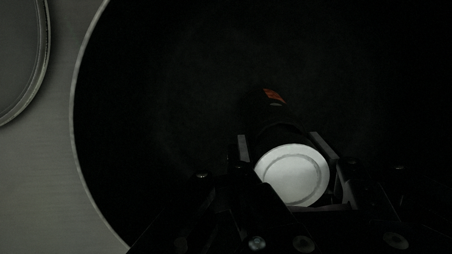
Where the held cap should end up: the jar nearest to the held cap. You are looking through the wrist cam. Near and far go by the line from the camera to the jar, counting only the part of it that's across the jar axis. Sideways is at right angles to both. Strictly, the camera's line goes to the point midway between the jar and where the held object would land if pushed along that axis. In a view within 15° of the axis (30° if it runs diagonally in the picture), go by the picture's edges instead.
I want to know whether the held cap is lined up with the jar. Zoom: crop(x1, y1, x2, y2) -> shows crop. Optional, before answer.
crop(230, 100, 340, 210)
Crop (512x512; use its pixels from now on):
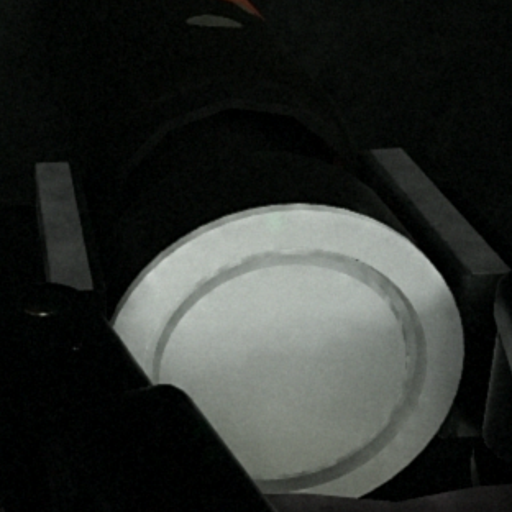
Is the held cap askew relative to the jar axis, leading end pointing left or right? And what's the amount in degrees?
0°
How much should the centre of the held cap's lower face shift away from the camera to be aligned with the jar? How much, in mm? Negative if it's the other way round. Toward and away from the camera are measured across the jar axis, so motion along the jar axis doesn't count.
-3.2
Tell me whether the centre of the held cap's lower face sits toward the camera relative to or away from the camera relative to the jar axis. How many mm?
Away, 3.2 mm
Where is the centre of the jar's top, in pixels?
(234, 218)
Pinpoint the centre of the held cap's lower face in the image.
(247, 300)
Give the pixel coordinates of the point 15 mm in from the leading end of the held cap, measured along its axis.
(278, 366)
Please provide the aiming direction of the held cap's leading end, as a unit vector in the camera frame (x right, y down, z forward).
[-0.02, -0.36, 0.93]
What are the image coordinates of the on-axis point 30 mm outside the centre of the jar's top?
(293, 336)
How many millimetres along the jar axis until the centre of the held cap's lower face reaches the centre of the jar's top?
14.8 mm
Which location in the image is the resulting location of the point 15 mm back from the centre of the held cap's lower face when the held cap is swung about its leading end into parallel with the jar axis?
(278, 366)
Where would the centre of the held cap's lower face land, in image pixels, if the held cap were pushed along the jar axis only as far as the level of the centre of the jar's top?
(223, 245)
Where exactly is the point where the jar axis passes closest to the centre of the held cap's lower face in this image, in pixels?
(260, 271)
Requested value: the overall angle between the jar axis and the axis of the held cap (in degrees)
0°
